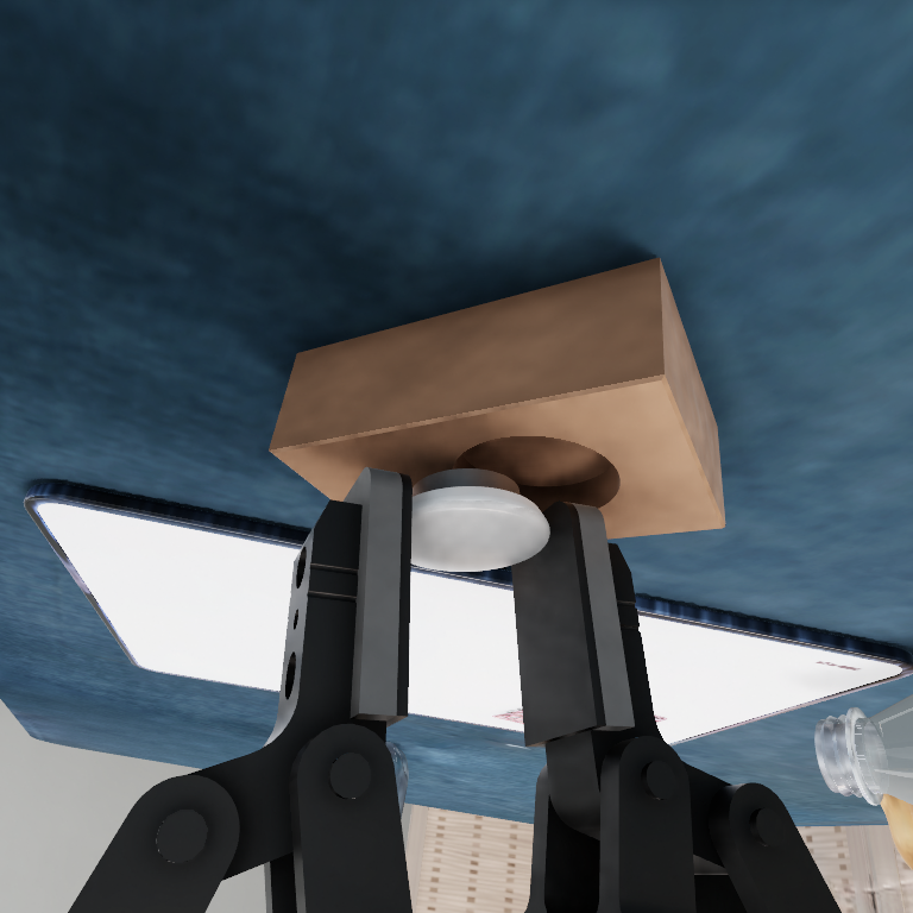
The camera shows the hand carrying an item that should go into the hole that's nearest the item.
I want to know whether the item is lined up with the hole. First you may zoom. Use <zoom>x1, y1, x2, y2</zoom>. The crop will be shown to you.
<zoom>200, 310, 740, 850</zoom>
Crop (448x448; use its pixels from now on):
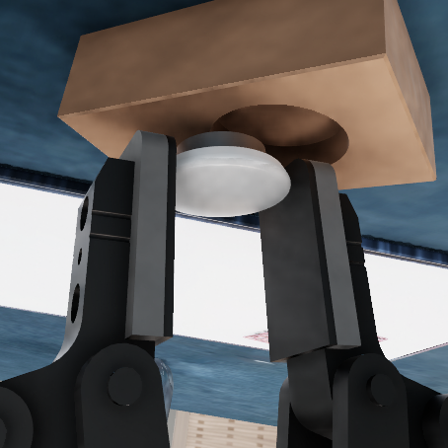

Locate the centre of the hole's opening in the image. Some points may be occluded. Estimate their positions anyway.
x=278, y=142

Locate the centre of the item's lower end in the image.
x=220, y=153

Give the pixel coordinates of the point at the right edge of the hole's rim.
x=347, y=148

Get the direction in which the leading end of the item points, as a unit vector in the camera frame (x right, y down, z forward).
[-0.02, -0.87, 0.50]

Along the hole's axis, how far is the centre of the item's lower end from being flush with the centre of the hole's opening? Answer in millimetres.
4.1 mm

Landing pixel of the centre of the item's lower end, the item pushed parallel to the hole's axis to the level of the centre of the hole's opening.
x=222, y=136

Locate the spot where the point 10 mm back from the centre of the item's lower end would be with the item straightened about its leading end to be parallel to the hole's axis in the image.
x=215, y=196

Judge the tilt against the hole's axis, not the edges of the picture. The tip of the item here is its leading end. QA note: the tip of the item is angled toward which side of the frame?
Left

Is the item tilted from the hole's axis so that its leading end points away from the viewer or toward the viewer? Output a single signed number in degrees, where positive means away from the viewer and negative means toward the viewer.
-1

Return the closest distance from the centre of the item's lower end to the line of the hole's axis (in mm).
12.1 mm
